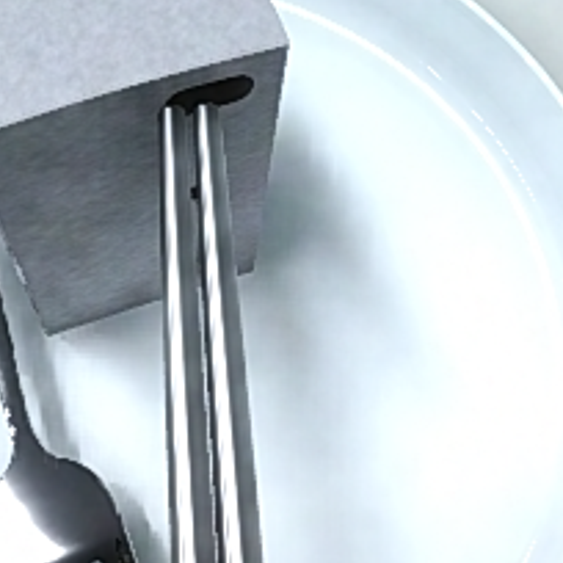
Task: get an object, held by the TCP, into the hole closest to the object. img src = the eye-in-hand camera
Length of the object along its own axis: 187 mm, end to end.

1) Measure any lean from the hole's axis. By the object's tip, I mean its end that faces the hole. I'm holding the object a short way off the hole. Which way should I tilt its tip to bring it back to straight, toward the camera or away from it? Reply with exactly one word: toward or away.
toward
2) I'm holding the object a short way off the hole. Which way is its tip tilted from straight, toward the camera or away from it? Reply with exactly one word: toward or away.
away
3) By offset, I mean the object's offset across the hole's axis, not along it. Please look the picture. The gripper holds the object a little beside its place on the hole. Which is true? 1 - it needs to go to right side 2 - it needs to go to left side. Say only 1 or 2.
1
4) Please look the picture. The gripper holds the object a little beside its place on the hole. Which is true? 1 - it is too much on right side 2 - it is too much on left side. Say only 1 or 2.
2
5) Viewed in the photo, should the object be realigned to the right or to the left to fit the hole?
Right
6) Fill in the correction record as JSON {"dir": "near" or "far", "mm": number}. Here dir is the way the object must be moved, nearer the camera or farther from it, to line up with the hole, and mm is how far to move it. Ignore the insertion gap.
{"dir": "far", "mm": 2.1}
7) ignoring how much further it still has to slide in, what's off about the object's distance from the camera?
it's too close
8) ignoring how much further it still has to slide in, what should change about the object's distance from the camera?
make it farther
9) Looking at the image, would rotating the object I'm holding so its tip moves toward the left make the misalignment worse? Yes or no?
No
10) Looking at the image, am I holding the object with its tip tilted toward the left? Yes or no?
No
